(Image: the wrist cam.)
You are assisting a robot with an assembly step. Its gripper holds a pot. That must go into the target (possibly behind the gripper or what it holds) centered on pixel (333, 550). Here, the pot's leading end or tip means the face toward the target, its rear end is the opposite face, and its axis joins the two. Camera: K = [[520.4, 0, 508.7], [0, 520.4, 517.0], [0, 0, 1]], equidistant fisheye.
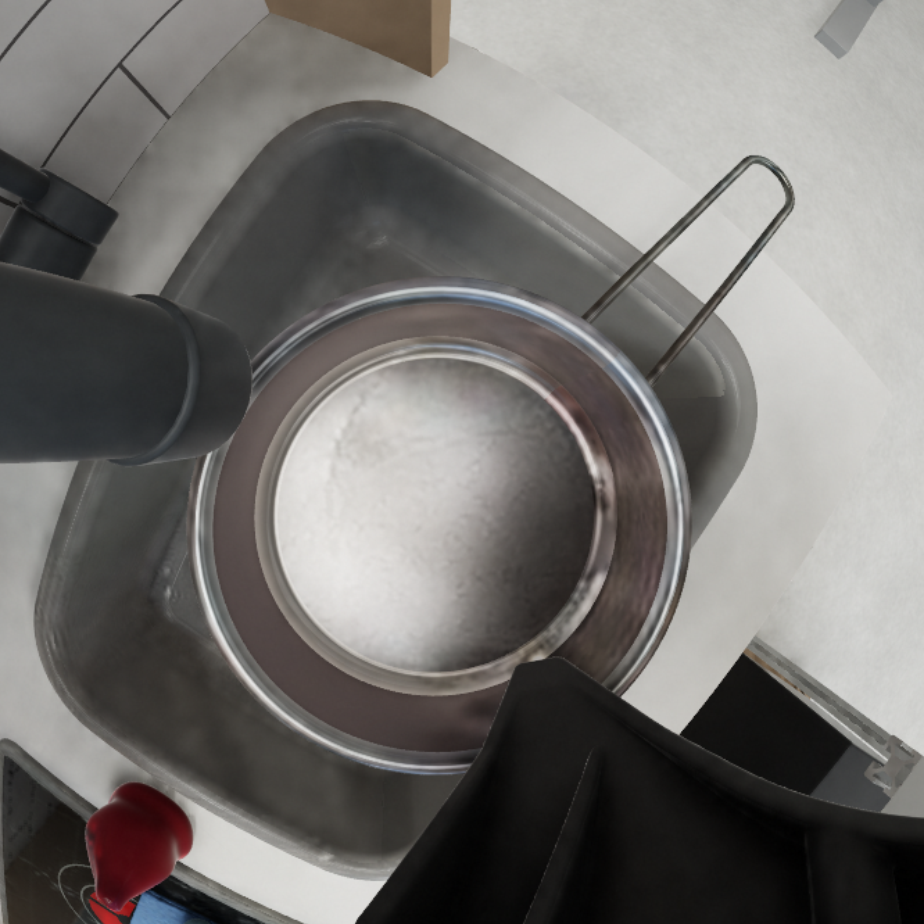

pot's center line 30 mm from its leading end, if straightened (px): (436, 554)
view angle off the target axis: 19°
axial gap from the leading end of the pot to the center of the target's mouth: 19.5 mm
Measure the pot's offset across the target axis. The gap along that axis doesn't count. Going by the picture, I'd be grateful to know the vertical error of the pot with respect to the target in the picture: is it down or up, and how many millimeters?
Up, 11.0 mm
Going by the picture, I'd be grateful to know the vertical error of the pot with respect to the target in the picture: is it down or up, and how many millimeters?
Up, 11.0 mm
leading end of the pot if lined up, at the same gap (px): (318, 569)
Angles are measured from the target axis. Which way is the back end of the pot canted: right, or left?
It's canted right.
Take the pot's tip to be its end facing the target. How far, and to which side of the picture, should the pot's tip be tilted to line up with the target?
4° to the right
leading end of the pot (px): (438, 522)
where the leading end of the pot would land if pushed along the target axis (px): (439, 509)
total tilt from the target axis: 4°
